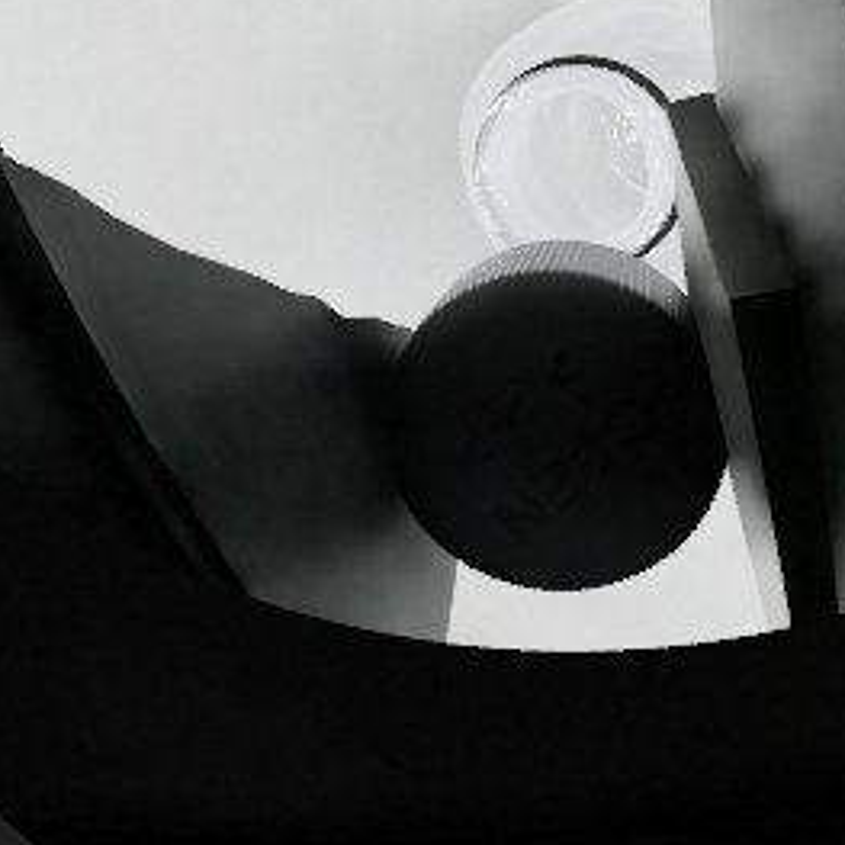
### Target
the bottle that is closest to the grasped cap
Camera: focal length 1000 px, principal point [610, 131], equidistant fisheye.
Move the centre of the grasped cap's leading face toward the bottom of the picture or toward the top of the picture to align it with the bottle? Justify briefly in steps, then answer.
Leading end at [565, 391], bottle at [561, 174]
Gap along the axis ≈ 31.1 mm
Pushed straight on, it lands at [611, 320]
Its miss has a component of 145.0 px toward the bottom of the picture
Scale that way ≈ 7.89 px/mm
Offset = 145.0 / 7.89 = 18.4 mm
So: up

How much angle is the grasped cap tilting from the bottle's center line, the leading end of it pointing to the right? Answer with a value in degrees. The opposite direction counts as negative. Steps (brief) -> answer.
Leading end at [565, 391]
10 mm back along its center line: [556, 428]
If it were straight, that would be at [543, 424]
The difference has a component of 12.2 px to the right
At about 11.38 px/mm, that's 12.2 / 11.38 = 1.1 mm
Its rear end leans asin(1.1 / 10) = 6° that way, so its leading end points to the left
So: -6

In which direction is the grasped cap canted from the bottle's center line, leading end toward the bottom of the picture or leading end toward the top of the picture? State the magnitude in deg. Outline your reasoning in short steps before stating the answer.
Leading end at [565, 391]
10 mm back along its center line: [556, 428]
If it were straight, that would be at [543, 424]
The difference has a component of 3.4 px toward the bottom of the picture
At about 10.82 px/mm, that's 3.4 / 10.82 = 0.3 mm
Its rear end leans asin(0.3 / 10) = 2° that way, so its leading end points toward the top of the picture
So: 2° up
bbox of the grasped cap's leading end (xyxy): [413, 239, 721, 529]
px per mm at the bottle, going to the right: 7.9
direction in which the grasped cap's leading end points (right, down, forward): [0.04, -0.07, 1.00]
